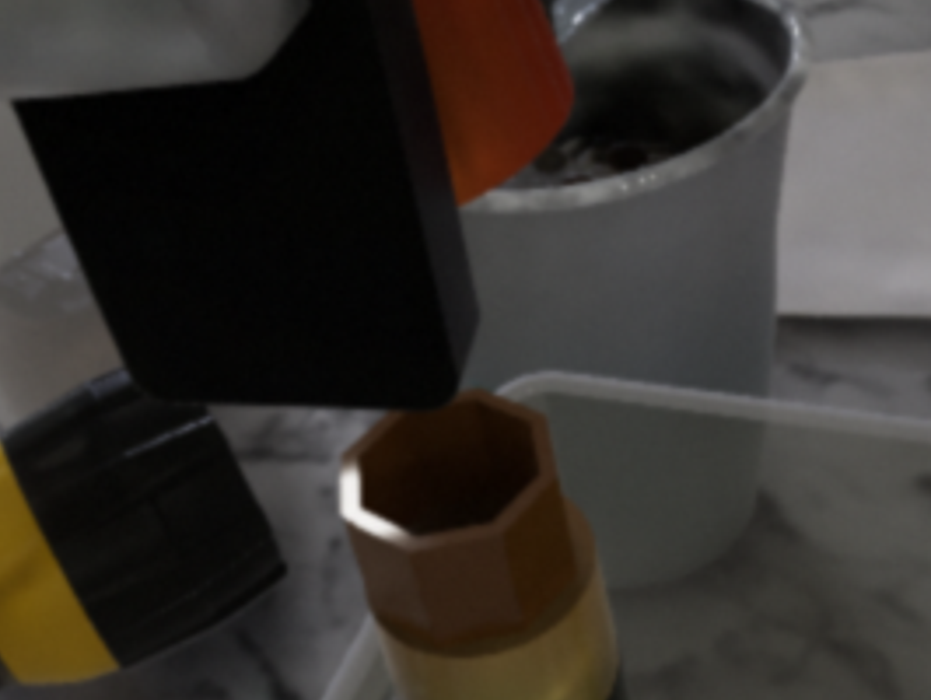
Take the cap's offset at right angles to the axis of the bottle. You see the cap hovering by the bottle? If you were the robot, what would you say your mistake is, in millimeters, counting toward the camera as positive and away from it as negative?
+5.2 mm
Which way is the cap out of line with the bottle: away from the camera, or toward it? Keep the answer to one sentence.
It is out of line toward the camera.
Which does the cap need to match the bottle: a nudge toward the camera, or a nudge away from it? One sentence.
It needs a nudge away from the camera.
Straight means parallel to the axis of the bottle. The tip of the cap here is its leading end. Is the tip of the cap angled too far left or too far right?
Too far right
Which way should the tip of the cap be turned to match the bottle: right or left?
Left
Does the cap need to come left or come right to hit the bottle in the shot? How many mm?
Left, 2.7 mm
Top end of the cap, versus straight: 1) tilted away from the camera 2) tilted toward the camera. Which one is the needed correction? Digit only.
2
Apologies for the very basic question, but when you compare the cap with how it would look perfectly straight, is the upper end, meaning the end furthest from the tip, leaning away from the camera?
Yes
